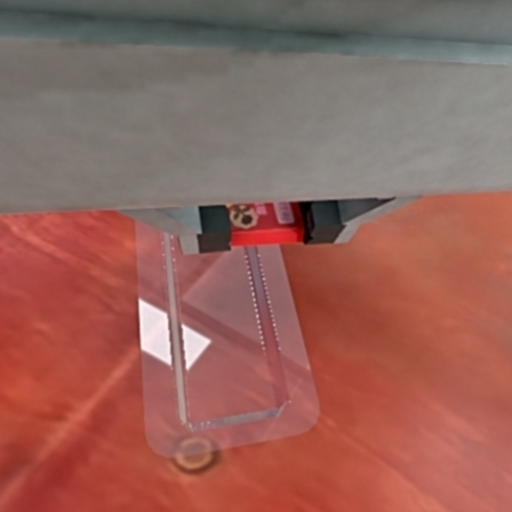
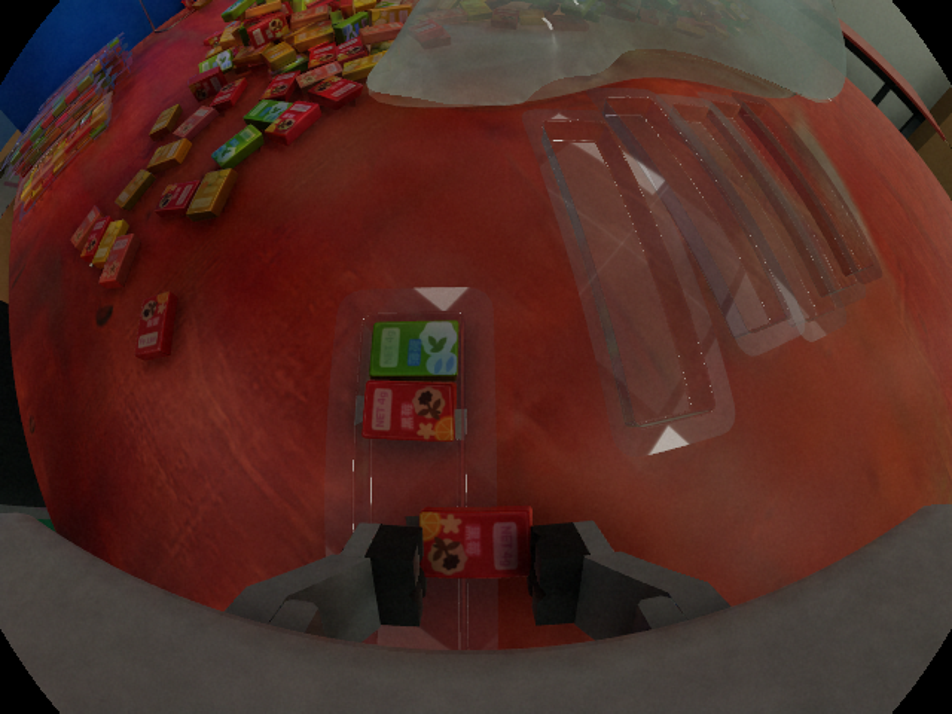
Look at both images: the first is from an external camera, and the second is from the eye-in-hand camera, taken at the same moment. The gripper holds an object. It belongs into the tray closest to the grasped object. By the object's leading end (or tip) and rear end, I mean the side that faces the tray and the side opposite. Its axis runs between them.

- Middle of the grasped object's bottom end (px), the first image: x=263, y=224
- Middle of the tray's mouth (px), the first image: x=210, y=241
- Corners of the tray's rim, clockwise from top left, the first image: x=153, y=125, x=229, y=126, x=290, y=405, x=179, y=425
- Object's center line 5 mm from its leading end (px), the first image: x=264, y=214
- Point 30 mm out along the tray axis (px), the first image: x=204, y=163
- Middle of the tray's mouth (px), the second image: x=408, y=538
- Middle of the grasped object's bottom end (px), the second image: x=478, y=539
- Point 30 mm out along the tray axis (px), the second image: x=382, y=567
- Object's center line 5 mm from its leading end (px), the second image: x=479, y=545
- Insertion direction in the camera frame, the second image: [-0.02, 0.29, 0.96]
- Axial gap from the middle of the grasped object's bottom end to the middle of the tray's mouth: 5.4 mm
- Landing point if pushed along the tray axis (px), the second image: x=478, y=535
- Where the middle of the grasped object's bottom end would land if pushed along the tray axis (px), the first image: x=262, y=235

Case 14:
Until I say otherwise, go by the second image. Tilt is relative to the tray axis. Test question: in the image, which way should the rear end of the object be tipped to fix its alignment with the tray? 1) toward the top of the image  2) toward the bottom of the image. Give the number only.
1

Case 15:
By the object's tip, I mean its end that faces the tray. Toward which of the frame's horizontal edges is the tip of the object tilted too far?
Toward the top edge

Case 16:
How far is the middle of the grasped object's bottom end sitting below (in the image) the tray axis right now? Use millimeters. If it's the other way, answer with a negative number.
-1.3

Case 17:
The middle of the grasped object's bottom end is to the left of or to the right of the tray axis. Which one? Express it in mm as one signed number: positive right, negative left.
+17.6

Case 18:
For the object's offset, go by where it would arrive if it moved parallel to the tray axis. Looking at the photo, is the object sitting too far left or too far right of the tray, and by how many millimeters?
Too far right, 17.6 mm

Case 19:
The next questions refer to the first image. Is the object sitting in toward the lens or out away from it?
out

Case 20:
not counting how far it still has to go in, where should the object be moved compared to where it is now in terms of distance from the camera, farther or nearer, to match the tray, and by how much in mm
nearer, 3.7 mm
